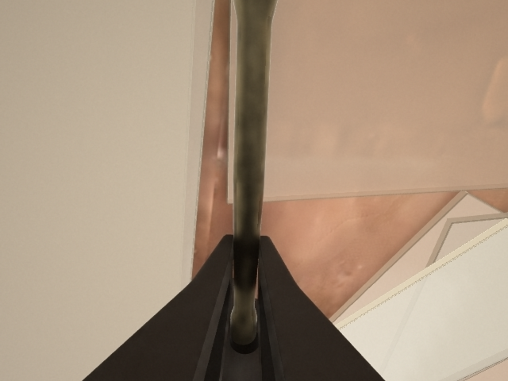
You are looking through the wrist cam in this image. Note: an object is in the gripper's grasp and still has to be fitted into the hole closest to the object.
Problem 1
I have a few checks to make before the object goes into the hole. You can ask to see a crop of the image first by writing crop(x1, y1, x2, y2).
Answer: crop(150, 231, 300, 381)
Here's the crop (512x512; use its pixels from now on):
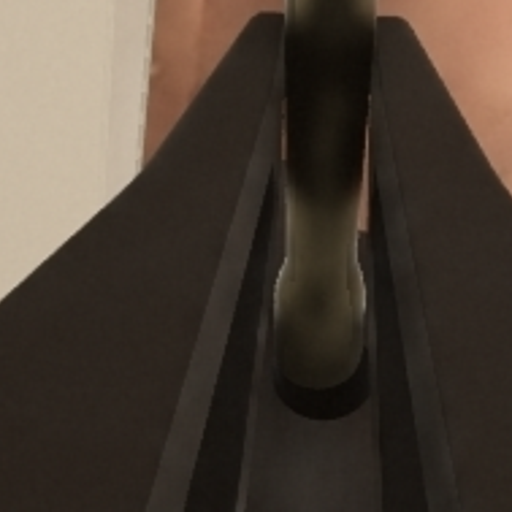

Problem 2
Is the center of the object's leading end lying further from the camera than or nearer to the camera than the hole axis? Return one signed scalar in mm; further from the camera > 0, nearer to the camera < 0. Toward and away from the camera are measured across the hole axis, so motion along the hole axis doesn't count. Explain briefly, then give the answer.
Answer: Leading end at (317, 355), hole at (323, 371)
Gap along the axis ≈ 5.0 mm
Pushed straight in, it lands at (315, 383)
Its miss has a component of 13.2 px nearer to the camera
Scale that way ≈ 7.78 px/mm
Offset = 13.2 / 7.78 = 1.7 mm
Answer: -1.7

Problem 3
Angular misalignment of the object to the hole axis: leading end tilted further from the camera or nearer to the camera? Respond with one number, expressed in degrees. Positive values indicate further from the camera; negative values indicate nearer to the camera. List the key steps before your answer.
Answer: If it were straight, the object would be seen about 36° from end-on
It's seen about 43° from end-on
Its tail end leans 43 - 36 = 7° further from the camera, so its leading end points nearer to the camera
Answer: -7

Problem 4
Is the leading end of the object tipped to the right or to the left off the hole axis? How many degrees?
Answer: 2° right

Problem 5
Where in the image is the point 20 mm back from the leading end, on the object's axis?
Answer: (323, 214)

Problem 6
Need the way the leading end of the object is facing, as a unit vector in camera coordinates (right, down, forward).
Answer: [-0.04, 0.93, 0.37]

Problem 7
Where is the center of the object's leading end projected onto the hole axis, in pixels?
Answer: (325, 343)
